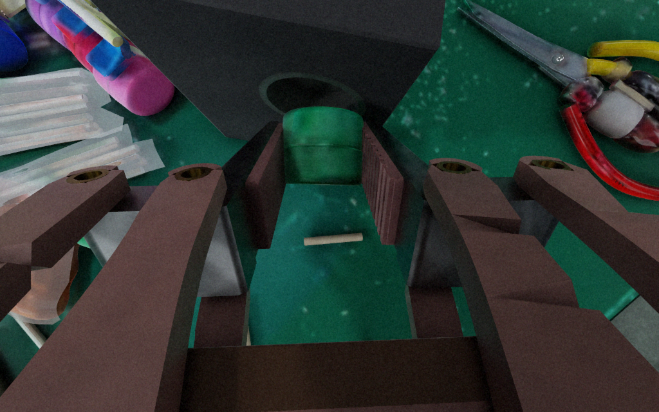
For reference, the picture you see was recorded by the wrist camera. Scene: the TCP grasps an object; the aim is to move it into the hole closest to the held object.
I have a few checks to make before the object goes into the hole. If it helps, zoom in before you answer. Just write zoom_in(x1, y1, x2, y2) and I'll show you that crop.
zoom_in(200, 0, 440, 240)
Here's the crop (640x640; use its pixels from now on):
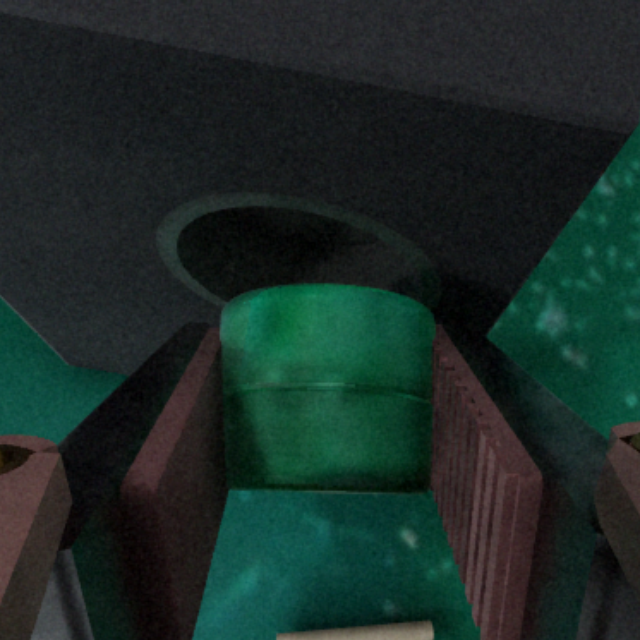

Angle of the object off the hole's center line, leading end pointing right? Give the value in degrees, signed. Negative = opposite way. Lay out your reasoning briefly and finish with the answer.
Leading end at [328, 313]
20 mm back along its center line: [325, 449]
If it were straight, that would be at [308, 444]
The difference has a component of 18.9 px right
At about 6.74 px/mm, that's 18.9 / 6.74 = 2.8 mm
Its back end leans asin(2.8 / 20) = 8° that way, so its leading end points left
Answer: -8

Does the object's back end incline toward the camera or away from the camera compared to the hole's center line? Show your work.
If it were straight, the object would be seen about 67° from end-on
It's seen about 75° from end-on
Its back end leans 75 - 67 = 8° away from the camera, so its leading end points toward the camera
Answer: Away

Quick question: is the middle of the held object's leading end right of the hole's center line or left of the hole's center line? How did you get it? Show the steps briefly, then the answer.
Leading end at [328, 313], hole at [300, 278]
Gap along the axis ≈ 5.9 mm
Pushed straight in, it lands at [334, 275]
Its miss has a component of 33.1 px right
Scale that way ≈ 6.65 px/mm
Offset = 33.1 / 6.65 = 5.0 mm
Answer: Right

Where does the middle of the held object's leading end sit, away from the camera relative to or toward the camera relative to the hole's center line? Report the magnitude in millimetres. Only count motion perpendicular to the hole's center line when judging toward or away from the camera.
Toward, 3.0 mm
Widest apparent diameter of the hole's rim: 250 px
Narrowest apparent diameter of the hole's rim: 114 px
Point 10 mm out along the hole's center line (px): [290, 341]
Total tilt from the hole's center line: 11°
